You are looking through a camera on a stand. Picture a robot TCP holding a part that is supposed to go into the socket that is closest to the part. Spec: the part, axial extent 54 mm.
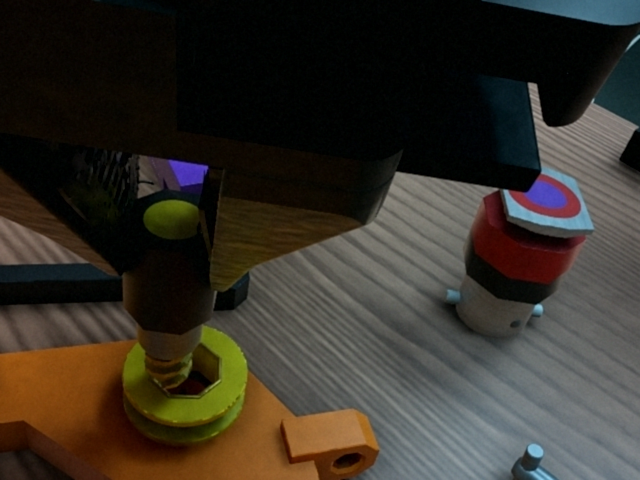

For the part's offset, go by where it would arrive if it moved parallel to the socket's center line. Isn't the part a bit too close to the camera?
Yes
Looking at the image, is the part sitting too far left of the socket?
Yes
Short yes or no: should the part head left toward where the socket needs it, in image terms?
No
